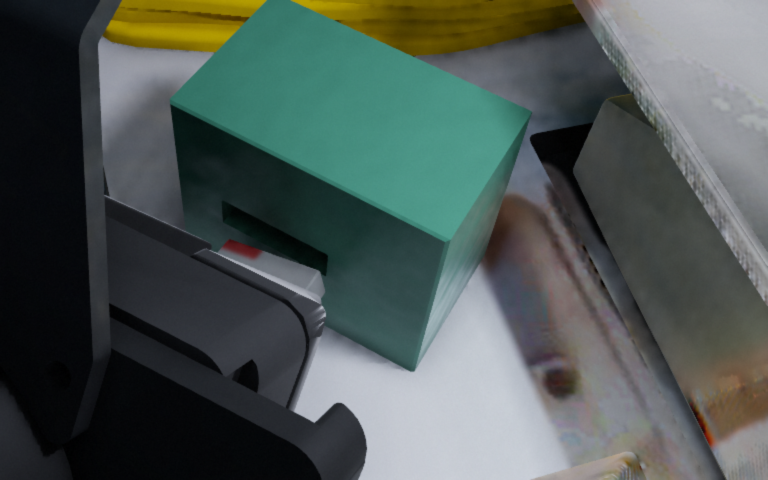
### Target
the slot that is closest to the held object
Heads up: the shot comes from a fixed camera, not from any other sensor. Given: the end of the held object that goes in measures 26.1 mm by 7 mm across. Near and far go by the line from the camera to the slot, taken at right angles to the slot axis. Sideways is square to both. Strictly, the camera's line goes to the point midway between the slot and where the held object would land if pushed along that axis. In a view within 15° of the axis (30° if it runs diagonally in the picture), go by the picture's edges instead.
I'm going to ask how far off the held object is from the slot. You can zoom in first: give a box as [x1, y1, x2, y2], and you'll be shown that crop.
[170, 120, 400, 350]
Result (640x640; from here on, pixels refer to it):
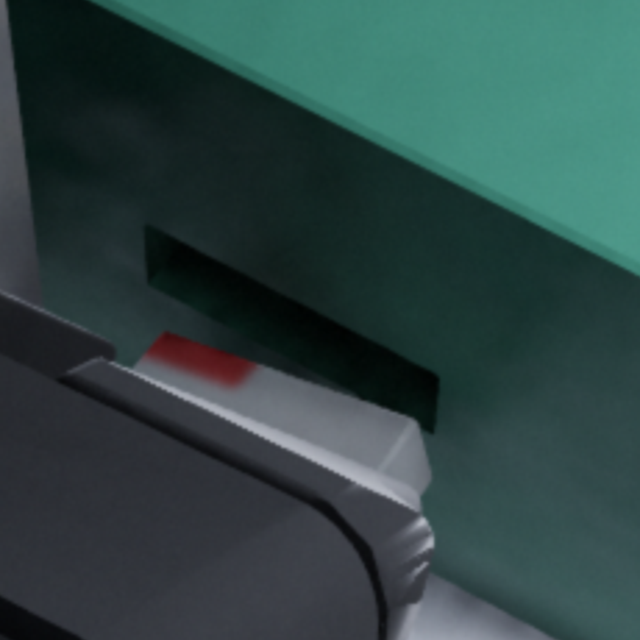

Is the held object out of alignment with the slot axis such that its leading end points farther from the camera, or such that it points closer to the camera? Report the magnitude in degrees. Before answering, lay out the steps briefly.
Leading end at (297, 400)
10 mm back along its center line: (228, 487)
If it were straight, that would be at (229, 489)
The difference has a component of 0.7 px closer to the camera
At about 5.45 px/mm, that's 0.7 / 5.45 = 0.1 mm
Its rear end leans asin(0.1 / 10) = 1° that way, so its leading end points farther from the camera
Answer: Farther, 1°

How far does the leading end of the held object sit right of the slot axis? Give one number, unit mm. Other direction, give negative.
4.1

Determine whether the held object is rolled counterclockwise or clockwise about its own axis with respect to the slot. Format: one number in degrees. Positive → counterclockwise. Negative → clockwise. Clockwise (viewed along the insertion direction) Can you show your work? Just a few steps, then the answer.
Across its leading end, its midline runs from (173, 356) to (427, 447)
Matched to the slot, that would run from (168, 330) to (430, 472)
So it's rolled about 16° counterclockwise
Answer: 16

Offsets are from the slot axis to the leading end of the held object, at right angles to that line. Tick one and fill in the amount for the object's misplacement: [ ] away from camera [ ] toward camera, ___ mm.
Away from camera, 3.6 mm

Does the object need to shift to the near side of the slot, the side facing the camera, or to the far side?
near

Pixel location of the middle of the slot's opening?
(289, 328)

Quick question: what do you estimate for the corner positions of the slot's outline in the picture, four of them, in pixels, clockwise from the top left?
(143, 221), (439, 375), (434, 435), (147, 284)

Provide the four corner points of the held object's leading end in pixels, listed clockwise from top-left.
(163, 327), (420, 418), (435, 475), (183, 384)

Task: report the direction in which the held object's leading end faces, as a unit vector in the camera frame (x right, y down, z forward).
[0.49, -0.68, 0.55]

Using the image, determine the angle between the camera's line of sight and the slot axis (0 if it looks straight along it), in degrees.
61°

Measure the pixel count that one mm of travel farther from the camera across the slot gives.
6.0

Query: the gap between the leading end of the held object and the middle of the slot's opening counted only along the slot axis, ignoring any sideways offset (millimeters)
2.8 mm

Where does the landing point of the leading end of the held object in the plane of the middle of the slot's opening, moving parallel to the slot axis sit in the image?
(316, 376)

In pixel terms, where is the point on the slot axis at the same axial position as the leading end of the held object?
(270, 353)
